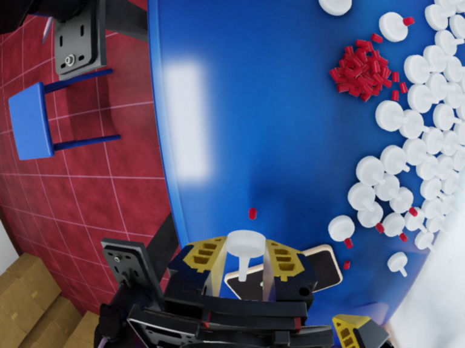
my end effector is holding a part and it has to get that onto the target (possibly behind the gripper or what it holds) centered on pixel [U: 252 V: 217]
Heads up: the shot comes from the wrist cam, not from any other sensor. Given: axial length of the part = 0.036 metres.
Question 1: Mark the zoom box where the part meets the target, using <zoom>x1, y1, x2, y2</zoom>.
<zoom>190, 200, 290, 300</zoom>
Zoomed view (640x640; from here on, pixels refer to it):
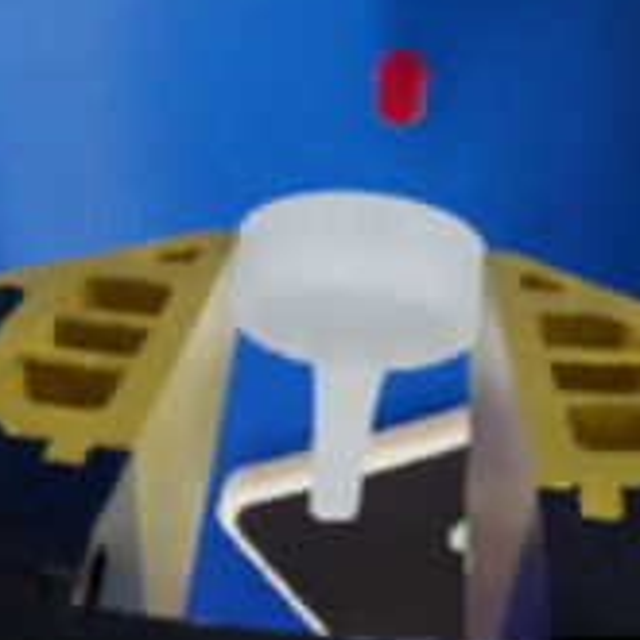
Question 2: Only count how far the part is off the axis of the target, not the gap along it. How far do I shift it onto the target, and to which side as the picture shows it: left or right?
3.1 mm to the right
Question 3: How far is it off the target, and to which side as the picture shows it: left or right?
3.1 mm to the left
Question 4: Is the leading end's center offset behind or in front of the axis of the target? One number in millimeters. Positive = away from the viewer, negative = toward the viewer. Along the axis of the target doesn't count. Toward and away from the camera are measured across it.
-0.3
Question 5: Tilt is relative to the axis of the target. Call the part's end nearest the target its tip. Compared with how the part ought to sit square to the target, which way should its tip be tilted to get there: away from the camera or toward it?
Away from the camera
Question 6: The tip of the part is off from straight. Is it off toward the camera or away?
toward
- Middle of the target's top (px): (398, 108)
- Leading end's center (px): (361, 249)
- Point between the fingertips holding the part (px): (358, 275)
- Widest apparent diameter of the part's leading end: 250 px
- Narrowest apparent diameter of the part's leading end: 106 px
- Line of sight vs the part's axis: 64.6°
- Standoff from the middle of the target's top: 35.1 mm
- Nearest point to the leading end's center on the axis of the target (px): (385, 253)
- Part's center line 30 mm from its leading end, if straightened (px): (342, 410)
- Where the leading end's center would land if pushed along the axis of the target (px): (377, 105)
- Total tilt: 26.2°
